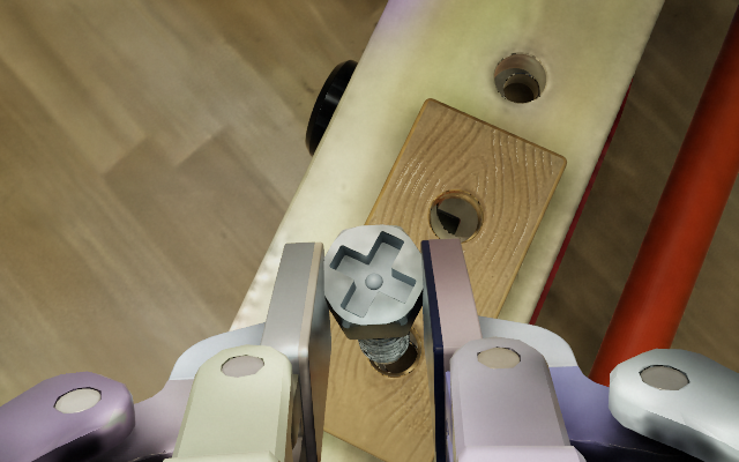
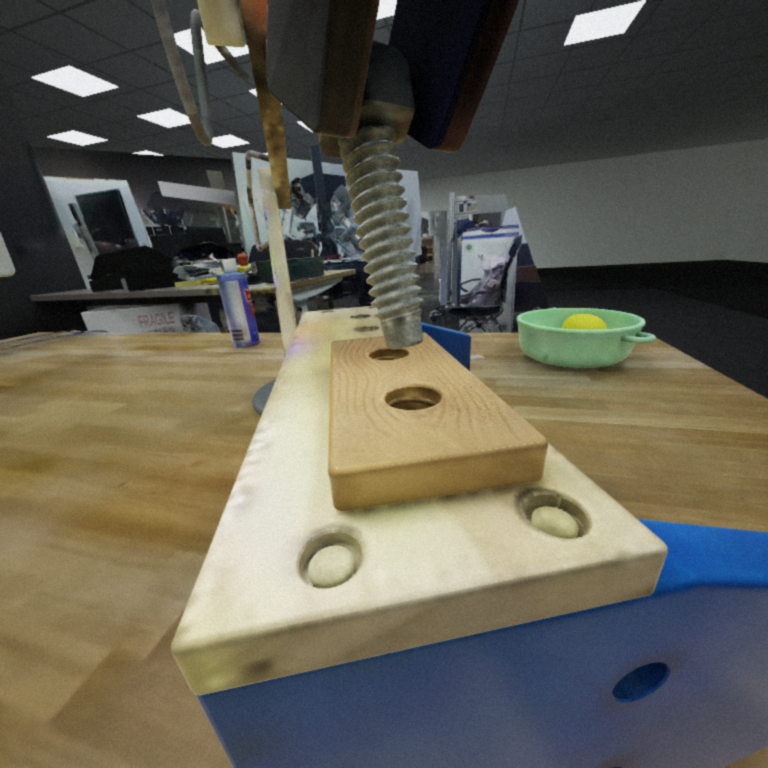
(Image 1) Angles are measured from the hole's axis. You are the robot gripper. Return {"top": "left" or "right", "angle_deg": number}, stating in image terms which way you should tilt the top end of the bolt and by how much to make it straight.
{"top": "right", "angle_deg": 2}
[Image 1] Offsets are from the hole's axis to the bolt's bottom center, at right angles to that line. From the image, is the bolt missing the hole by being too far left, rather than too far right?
Yes
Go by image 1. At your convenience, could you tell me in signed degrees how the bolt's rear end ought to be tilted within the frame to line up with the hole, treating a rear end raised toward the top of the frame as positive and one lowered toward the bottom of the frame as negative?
-12°
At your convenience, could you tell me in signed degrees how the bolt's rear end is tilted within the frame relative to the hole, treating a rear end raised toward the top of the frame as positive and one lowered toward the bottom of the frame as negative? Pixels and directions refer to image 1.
+12°
